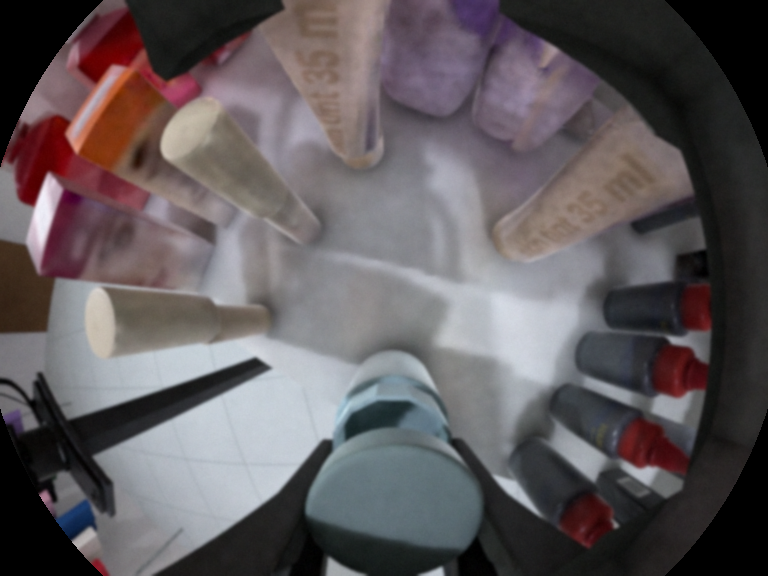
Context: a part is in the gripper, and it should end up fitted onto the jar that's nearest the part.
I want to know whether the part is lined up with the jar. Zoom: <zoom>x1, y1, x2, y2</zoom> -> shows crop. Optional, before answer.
<zoom>280, 300, 510, 530</zoom>
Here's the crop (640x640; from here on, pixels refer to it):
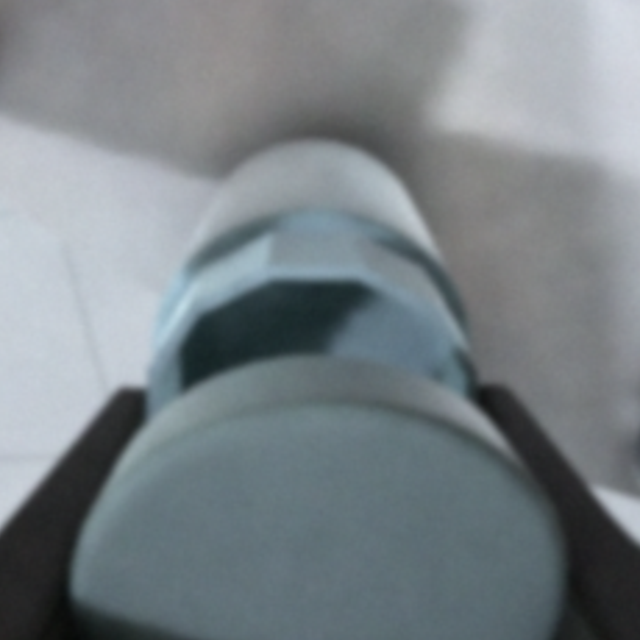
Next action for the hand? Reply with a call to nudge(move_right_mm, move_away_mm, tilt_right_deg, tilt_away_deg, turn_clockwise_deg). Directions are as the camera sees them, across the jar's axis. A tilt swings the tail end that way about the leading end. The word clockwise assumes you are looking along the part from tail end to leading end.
nudge(-0.5, -9.8, -2, 10, 0)
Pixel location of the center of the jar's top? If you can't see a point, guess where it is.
[311, 416]
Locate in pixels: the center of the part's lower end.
[316, 538]
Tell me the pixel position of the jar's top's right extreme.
[478, 407]
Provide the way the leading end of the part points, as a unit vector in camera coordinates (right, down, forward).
[0.00, 0.23, 0.97]
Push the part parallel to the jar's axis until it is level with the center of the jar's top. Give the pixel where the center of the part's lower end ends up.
[316, 487]
